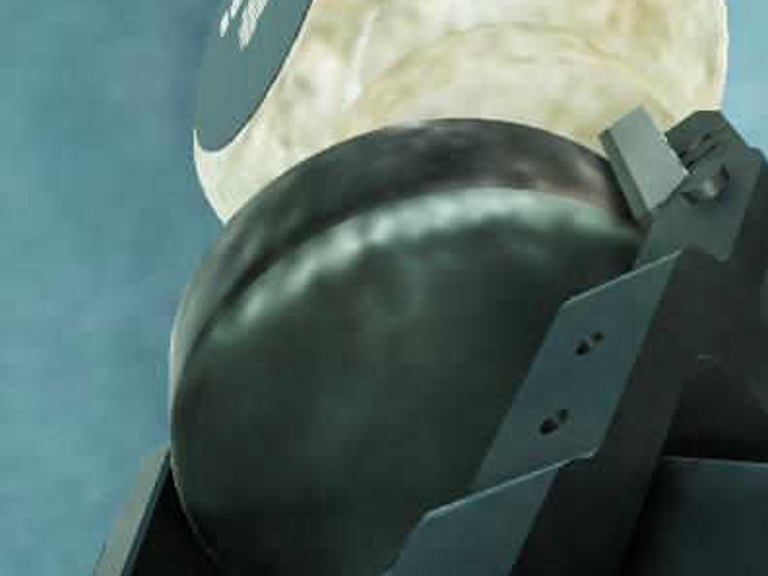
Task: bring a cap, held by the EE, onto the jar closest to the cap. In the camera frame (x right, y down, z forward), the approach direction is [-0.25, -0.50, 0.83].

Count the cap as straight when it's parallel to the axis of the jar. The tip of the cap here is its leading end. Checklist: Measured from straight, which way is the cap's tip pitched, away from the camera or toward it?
The tip is pitched 3.6° away from the camera.
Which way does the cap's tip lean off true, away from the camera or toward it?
Away
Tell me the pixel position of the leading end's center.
[440, 351]
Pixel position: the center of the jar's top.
[522, 237]
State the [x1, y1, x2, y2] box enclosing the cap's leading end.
[169, 116, 688, 553]
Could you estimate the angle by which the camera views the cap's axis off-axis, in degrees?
36.0
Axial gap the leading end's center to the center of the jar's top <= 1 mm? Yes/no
No
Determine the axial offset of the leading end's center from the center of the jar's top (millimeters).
21.6
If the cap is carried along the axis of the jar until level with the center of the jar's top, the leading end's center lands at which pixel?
[414, 253]
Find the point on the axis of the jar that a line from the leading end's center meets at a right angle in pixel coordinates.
[558, 332]
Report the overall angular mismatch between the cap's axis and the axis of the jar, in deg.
3.7
